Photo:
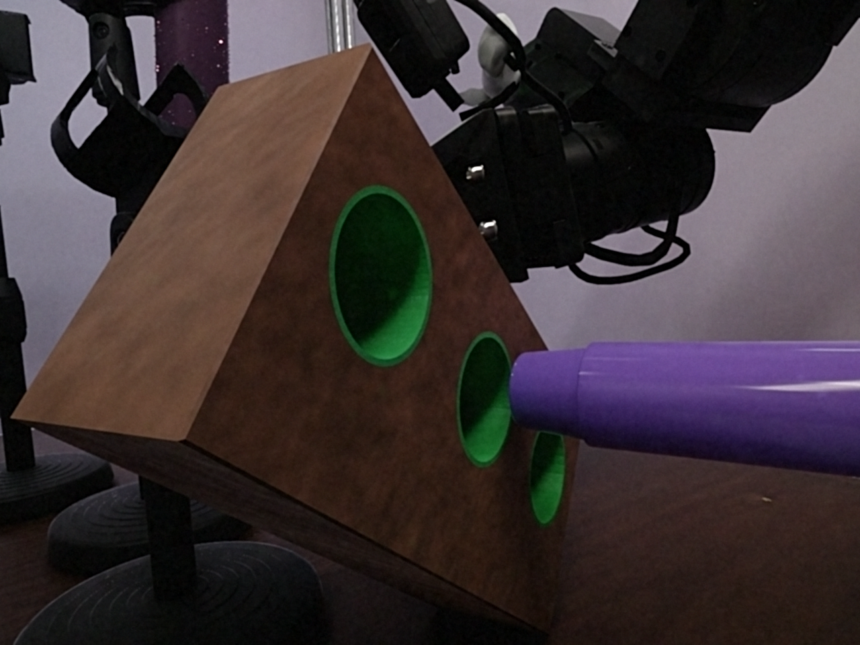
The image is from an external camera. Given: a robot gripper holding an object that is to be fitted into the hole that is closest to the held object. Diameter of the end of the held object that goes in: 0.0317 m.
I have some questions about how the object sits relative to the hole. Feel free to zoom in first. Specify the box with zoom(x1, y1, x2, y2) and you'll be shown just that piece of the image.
zoom(360, 100, 860, 600)
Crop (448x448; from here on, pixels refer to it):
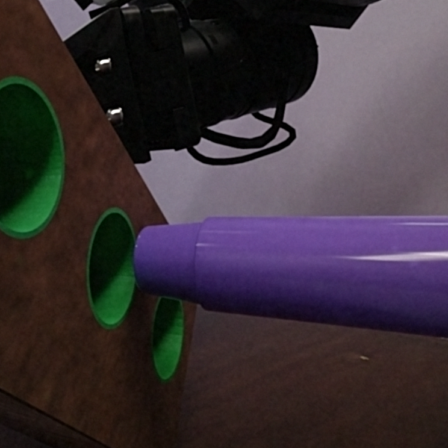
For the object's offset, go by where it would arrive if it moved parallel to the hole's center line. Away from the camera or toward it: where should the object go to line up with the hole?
Toward it
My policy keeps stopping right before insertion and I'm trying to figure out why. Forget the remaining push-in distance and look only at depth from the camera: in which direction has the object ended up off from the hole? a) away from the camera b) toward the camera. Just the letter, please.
a
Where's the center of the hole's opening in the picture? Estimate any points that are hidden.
(114, 267)
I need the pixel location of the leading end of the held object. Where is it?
(145, 259)
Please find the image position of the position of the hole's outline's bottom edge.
(112, 324)
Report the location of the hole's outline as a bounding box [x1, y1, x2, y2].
[89, 212, 136, 323]
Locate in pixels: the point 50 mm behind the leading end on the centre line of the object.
(296, 268)
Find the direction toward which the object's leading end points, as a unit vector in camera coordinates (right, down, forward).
[-0.85, 0.01, 0.52]
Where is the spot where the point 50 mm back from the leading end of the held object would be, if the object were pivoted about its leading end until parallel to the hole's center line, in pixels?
(296, 267)
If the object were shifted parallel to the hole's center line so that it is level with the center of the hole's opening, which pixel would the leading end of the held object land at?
(132, 259)
